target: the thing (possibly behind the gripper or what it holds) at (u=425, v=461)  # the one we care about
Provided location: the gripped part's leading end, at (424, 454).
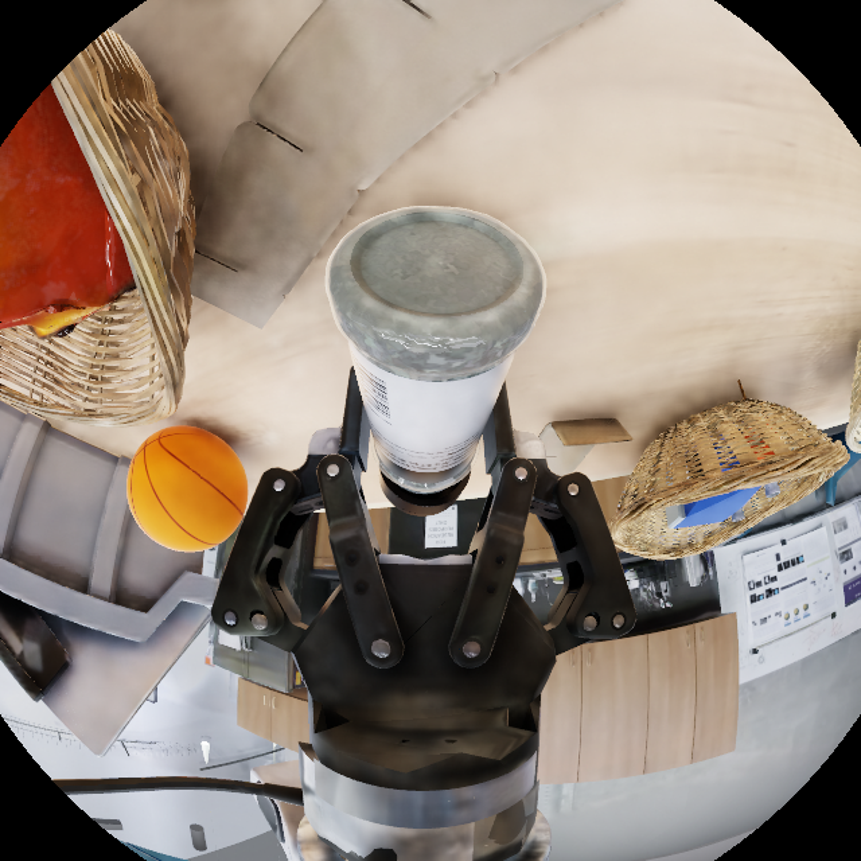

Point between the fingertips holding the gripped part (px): (427, 372)
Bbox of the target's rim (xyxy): [386, 427, 464, 499]
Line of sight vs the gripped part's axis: 20 deg
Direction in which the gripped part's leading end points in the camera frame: [-0.04, 0.41, 0.91]
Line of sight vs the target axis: 26 deg
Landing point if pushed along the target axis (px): (422, 461)
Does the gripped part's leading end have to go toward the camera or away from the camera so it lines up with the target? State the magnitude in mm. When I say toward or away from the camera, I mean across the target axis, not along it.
1 mm away
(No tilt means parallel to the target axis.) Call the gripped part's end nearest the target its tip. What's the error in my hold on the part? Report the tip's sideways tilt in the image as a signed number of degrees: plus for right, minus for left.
5°
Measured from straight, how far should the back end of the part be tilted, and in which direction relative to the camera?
7°, away from the camera
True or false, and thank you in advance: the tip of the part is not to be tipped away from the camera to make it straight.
True
